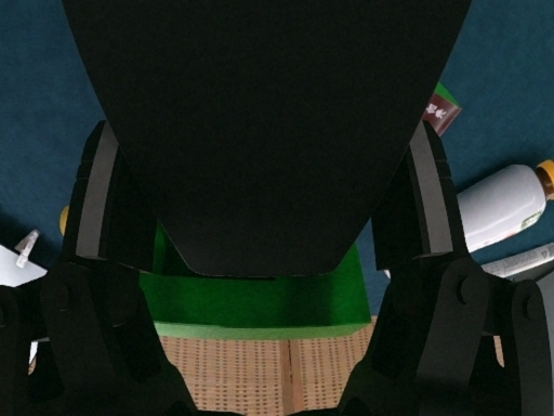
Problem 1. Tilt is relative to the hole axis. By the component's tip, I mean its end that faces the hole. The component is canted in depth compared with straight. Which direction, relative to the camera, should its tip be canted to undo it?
Toward the camera
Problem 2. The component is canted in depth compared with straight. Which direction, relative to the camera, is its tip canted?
Away from the camera
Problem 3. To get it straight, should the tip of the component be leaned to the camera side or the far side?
Lean it 4.6° to the camera side.
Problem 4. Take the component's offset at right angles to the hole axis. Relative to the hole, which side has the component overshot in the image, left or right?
Right
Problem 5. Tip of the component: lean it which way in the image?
Left
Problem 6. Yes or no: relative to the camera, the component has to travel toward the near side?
No
